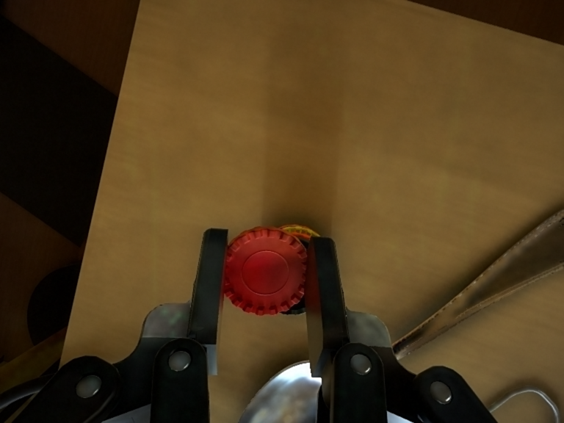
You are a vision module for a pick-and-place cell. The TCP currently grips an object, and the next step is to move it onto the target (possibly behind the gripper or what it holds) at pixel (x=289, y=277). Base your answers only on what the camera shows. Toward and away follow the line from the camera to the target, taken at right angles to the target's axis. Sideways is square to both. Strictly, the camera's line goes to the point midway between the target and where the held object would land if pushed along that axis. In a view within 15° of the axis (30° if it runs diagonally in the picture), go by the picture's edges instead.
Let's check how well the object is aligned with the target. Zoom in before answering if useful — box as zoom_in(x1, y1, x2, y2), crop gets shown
zoom_in(170, 160, 360, 350)
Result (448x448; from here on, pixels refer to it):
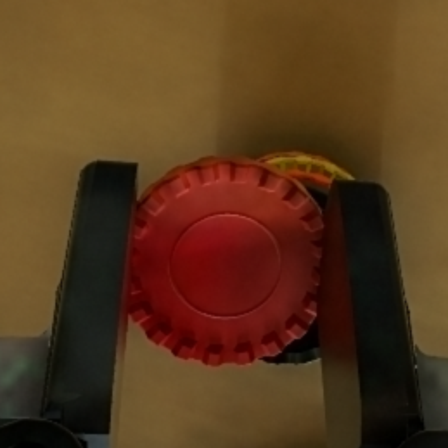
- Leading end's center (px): [225, 255]
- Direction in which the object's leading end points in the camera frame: [-0.08, -0.24, 0.97]
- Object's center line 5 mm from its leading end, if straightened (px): [219, 265]
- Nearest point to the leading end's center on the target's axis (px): [273, 308]
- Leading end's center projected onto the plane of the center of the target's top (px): [239, 228]
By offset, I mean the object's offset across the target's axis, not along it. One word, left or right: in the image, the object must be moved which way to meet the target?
right
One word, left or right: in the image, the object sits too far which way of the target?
left
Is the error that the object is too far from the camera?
No
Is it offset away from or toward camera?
Toward
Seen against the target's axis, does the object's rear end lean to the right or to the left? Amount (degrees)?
12 degrees right
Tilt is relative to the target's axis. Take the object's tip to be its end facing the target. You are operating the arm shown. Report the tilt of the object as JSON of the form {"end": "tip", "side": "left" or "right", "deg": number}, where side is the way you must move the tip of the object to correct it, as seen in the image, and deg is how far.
{"end": "tip", "side": "right", "deg": 12}
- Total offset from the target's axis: 10.9 mm
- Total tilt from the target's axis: 12 degrees
